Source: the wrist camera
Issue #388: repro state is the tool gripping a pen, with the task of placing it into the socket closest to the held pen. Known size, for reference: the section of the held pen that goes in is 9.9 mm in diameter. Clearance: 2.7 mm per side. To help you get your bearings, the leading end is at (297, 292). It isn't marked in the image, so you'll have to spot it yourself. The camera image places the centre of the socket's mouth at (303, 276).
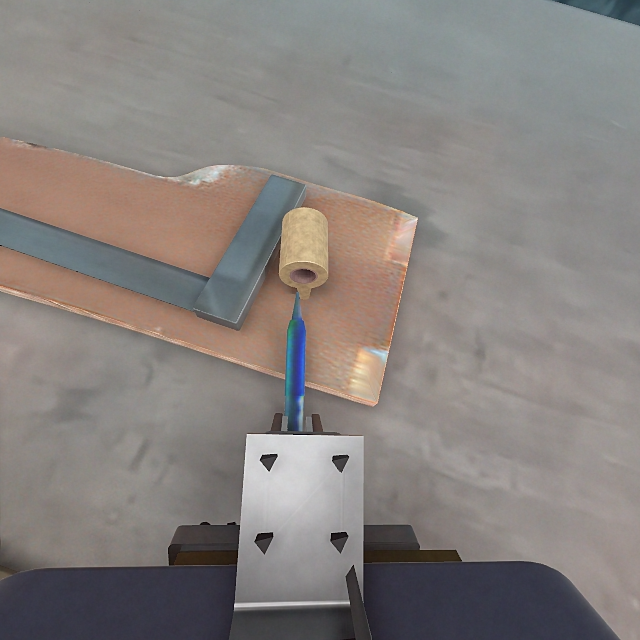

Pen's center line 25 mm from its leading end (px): (296, 331)
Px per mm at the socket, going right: 1.6
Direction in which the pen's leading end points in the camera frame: [0.01, -0.97, 0.23]
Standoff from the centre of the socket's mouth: 10 mm
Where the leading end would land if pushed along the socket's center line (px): (298, 278)
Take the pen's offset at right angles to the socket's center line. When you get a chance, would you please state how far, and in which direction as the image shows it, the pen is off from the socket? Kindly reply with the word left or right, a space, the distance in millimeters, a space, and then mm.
left 3 mm
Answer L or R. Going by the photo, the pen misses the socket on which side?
L
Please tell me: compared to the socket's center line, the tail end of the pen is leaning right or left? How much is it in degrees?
0°
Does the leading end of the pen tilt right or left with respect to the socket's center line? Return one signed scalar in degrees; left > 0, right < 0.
0
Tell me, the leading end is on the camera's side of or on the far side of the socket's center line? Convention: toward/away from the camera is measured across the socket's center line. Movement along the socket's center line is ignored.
Far side
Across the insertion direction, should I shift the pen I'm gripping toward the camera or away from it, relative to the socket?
I should shift it toward the camera.
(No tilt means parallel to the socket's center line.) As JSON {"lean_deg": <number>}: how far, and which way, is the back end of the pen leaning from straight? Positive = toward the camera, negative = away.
{"lean_deg": -12}
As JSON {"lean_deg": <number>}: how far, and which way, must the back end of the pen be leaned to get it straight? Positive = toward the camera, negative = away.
{"lean_deg": 12}
